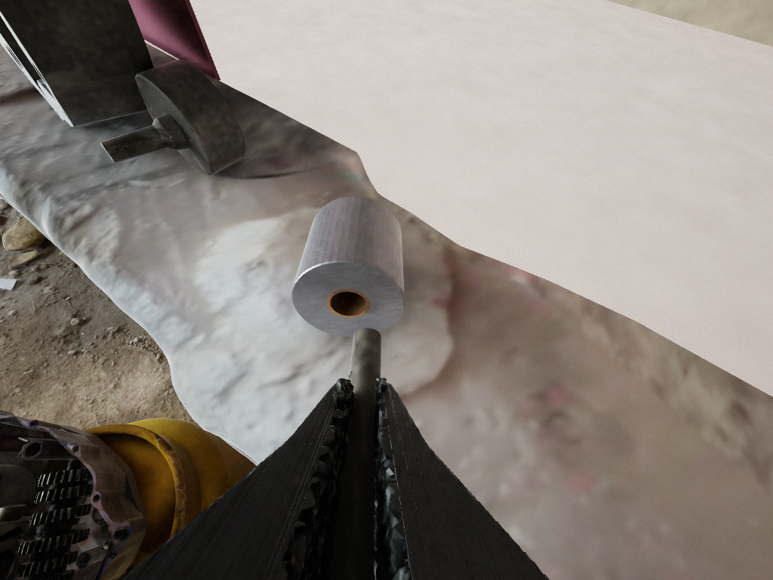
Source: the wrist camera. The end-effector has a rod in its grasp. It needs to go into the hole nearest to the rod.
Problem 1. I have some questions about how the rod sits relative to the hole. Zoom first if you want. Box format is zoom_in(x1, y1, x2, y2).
zoom_in(270, 240, 440, 410)
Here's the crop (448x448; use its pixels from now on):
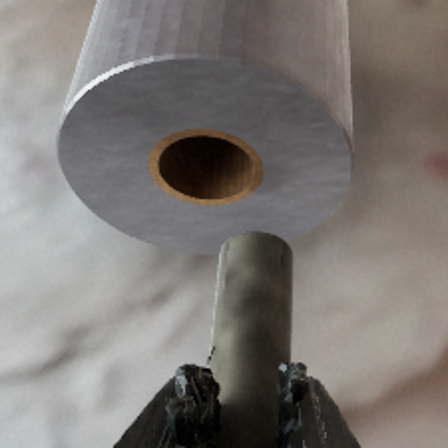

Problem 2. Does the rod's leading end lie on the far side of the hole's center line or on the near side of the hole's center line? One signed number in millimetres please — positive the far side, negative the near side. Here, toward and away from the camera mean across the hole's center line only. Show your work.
Leading end at [257, 252], hole at [206, 169]
Gap along the axis ≈ 15.3 mm
Pushed straight in, it lands at [261, 175]
Its miss has a component of 0.9 px to the far side
Scale that way ≈ 4.1 px/mm
Offset = 0.9 / 4.1 = 0.2 mm
=> 0.2

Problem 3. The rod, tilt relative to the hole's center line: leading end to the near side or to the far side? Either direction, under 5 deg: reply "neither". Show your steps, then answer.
If it were straight, the rod would be seen about 54° from end-on
It's seen about 52° from end-on
Its tail end leans 54 - 52 = 2° to the near side, so its leading end points to the far side
=> neither

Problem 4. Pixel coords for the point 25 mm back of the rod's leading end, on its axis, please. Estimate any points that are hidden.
[246, 409]

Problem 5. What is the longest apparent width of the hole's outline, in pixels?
96 px

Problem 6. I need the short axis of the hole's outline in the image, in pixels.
63 px

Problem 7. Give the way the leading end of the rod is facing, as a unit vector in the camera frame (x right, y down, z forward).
[0.01, -0.69, 0.73]
